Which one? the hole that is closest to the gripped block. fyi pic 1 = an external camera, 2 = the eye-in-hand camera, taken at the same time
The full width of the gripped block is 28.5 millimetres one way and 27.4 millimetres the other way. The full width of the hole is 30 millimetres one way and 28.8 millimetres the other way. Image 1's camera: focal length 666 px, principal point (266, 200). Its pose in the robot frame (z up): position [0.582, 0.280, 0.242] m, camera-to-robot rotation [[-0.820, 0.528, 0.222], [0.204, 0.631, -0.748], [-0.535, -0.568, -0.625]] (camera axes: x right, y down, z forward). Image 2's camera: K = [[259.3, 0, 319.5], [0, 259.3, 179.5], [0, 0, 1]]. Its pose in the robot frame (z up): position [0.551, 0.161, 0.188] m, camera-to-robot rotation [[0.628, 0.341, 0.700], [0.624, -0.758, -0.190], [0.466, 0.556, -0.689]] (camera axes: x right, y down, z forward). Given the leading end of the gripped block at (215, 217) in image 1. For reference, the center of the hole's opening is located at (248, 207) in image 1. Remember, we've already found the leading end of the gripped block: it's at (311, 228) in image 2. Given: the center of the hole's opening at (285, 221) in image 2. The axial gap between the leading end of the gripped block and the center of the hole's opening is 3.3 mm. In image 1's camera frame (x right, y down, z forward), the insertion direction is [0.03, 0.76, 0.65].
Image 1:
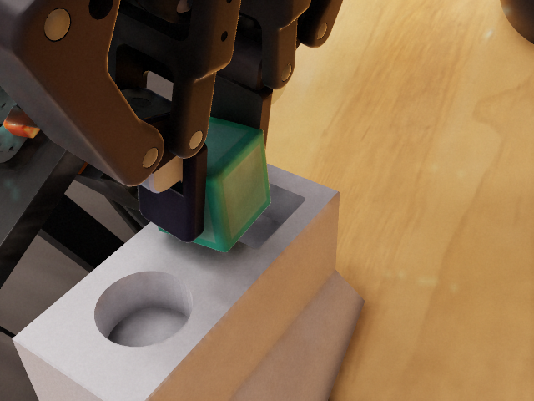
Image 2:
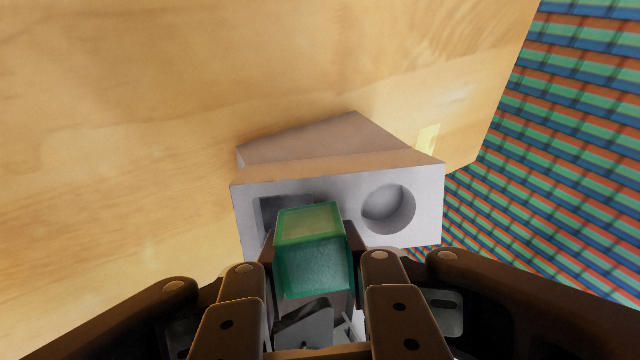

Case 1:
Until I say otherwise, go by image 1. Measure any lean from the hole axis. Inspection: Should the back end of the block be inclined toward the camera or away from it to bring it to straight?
The back end should be inclined 3° toward the camera.

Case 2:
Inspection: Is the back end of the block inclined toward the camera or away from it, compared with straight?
The back end is inclined 3° away from the camera.

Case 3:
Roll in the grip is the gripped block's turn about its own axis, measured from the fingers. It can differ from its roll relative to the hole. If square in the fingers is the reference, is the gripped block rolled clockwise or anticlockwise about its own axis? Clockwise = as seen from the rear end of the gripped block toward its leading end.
Anticlockwise

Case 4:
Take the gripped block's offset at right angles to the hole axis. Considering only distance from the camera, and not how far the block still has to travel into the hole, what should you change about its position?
Move it farther from the camera

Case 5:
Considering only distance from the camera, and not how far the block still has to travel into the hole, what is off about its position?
It is too close to the camera

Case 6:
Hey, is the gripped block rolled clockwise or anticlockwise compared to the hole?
Anticlockwise

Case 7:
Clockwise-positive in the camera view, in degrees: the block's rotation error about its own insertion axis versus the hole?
-4°

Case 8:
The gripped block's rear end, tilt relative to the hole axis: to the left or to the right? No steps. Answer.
Left

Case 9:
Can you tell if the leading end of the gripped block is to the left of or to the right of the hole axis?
Left

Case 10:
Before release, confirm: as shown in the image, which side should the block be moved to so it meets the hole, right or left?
Right
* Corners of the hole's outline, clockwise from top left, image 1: (187, 217), (240, 170), (307, 198), (257, 249)
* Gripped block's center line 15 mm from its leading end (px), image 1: (209, 180)
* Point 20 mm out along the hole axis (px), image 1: (245, 160)
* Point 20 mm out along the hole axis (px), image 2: (283, 242)
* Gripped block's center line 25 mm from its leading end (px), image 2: (314, 262)
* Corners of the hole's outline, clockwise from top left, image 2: (251, 197), (312, 191), (318, 243), (260, 249)
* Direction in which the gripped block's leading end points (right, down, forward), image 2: [-0.07, -0.37, 0.93]
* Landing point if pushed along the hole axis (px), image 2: (311, 225)
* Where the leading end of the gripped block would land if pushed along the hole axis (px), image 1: (216, 224)

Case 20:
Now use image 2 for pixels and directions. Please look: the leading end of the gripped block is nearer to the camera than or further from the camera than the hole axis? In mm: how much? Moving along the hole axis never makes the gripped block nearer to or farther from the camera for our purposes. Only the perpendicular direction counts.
Further, 2.2 mm

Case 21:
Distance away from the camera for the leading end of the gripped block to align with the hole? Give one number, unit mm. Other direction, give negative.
-2.2
